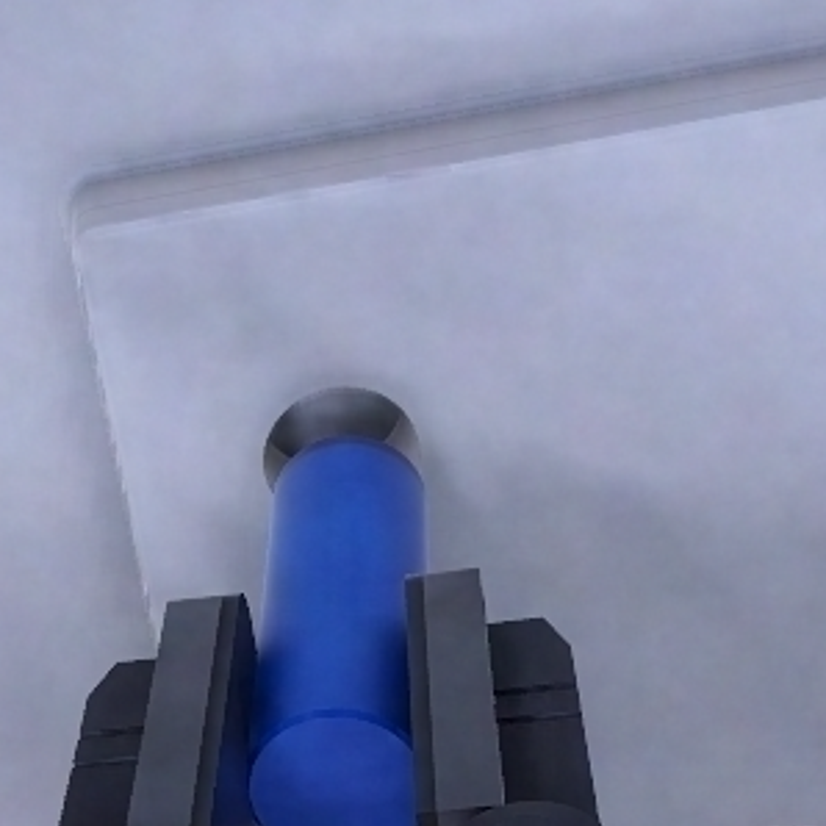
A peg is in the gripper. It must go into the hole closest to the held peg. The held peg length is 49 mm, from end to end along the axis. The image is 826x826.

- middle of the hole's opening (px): (341, 458)
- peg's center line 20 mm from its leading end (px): (346, 604)
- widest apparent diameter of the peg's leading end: 154 px
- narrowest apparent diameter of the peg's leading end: 134 px
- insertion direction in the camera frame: [-0.09, -0.43, 0.90]
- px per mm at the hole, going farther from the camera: 8.1
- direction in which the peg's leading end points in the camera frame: [0.04, -0.43, 0.90]
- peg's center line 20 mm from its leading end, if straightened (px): (372, 603)
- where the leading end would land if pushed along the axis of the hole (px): (340, 459)
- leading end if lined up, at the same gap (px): (351, 500)

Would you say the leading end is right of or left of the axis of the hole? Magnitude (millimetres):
0 mm

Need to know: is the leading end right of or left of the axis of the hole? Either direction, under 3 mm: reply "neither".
neither

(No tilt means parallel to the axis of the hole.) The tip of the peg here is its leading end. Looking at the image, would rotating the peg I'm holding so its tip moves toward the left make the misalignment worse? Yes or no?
No

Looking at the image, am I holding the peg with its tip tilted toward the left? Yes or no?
No
